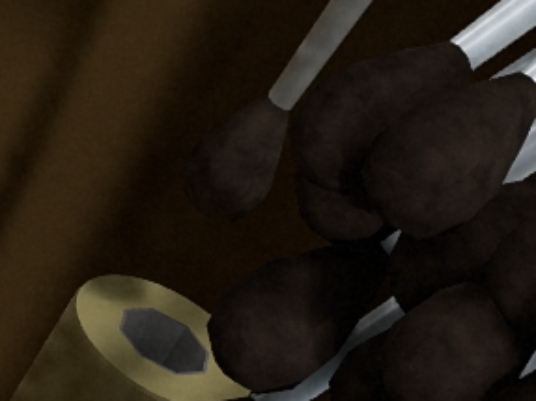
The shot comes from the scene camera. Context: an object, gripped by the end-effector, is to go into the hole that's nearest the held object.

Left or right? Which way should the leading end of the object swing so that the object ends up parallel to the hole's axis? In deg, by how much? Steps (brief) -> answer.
Leading end at [203, 208]
30 mm back along its center line: [319, 45]
If it were straight, that would be at [307, 42]
The difference has a component of 11.5 px right
At about 7.33 px/mm, that's 11.5 / 7.33 = 1.6 mm
Its tail end leans asin(1.6 / 30) = 3° that way, so its leading end points left
Final answer: Right, 3°
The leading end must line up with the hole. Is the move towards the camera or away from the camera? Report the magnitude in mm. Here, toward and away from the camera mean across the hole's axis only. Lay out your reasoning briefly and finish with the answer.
Leading end at [203, 208], hole at [164, 341]
Gap along the axis ≈ 18.8 mm
Pushed straight in, it lands at [142, 306]
Its miss has a component of 17.2 px away from the camera
Scale that way ≈ 3.44 px/mm
Offset = 17.2 / 3.44 = 5.0 mm
Final answer: Towards, 5.0 mm
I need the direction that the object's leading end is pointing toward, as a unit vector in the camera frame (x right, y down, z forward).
[-0.53, 0.71, 0.46]
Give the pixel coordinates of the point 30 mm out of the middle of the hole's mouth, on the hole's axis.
[266, 181]
